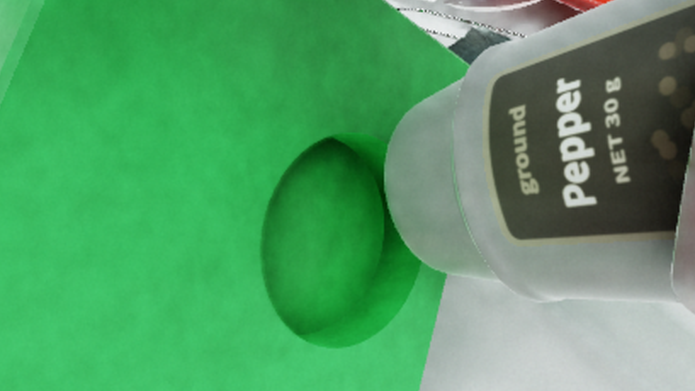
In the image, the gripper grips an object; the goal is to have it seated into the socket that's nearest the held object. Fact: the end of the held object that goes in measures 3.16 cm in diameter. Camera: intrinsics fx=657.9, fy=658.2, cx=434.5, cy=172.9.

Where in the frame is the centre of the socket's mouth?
(352, 239)

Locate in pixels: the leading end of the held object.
(430, 189)

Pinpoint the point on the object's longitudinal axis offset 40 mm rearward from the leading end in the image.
(663, 146)

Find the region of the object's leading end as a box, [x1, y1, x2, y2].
[377, 115, 475, 264]

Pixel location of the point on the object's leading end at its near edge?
(377, 180)

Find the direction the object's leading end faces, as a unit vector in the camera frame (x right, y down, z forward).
[-0.77, 0.15, 0.62]

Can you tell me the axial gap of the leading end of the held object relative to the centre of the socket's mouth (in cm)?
0.95 cm

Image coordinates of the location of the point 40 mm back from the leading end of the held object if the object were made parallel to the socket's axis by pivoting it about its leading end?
(661, 202)

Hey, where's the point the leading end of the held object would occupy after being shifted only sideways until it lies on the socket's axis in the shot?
(392, 245)

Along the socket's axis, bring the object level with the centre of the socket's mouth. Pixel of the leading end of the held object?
(391, 186)

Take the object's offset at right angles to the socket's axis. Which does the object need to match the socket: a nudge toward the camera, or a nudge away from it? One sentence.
It needs a nudge toward the camera.

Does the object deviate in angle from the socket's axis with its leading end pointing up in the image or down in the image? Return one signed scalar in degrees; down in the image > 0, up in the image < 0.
10.6

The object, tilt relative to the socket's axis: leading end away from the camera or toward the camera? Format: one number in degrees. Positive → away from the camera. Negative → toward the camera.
-1.6
